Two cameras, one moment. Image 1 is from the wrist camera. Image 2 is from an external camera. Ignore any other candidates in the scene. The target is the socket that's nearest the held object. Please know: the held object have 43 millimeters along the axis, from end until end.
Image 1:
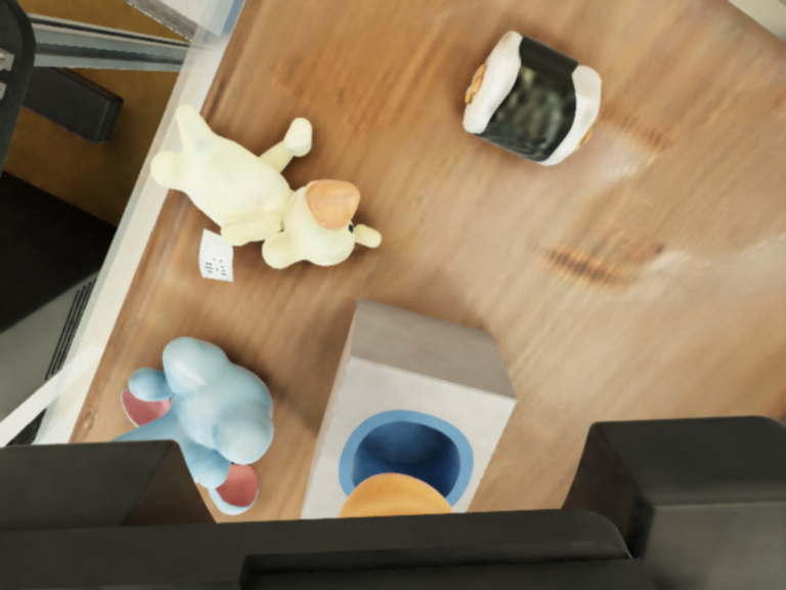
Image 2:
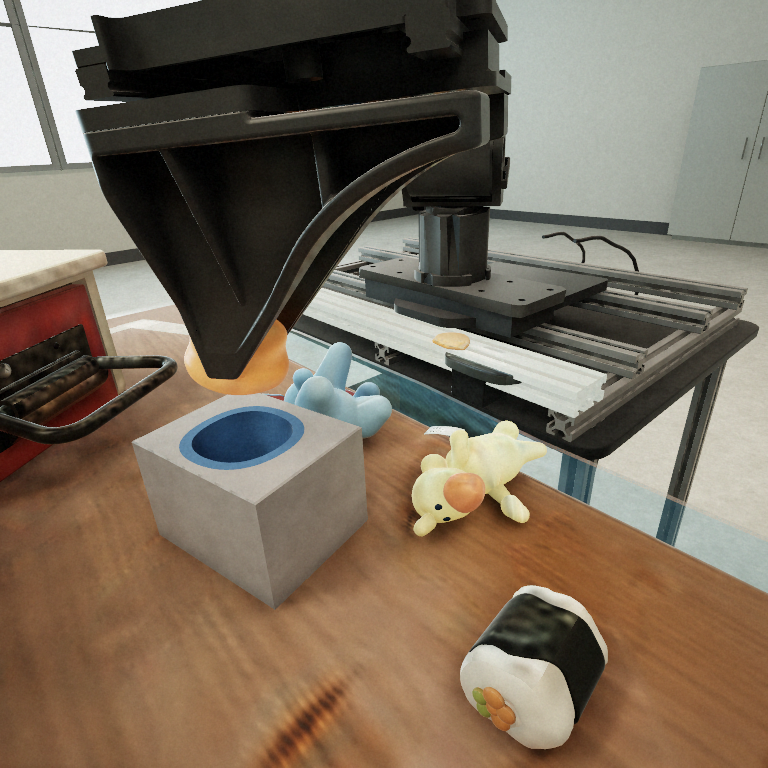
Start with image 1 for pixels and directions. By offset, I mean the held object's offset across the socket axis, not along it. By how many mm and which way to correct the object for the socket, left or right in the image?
3.8 mm right
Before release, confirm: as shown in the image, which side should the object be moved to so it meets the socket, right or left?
Right
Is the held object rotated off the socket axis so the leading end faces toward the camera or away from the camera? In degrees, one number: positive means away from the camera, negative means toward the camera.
13
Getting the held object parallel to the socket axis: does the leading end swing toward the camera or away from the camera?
Toward
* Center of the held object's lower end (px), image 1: x=394, y=527
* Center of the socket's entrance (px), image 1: x=405, y=468
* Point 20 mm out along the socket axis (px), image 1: x=406, y=510
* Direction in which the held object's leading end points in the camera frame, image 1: [0.00, -0.16, 0.99]
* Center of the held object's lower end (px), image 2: x=238, y=371
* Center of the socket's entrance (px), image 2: x=243, y=434
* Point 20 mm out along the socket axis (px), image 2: x=235, y=391
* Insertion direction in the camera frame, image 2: [0.04, 0.90, 0.44]
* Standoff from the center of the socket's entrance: 27.0 mm
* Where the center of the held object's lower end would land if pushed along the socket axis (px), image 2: x=248, y=430
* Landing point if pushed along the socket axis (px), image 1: x=394, y=467
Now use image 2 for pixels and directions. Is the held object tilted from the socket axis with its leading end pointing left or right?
Left
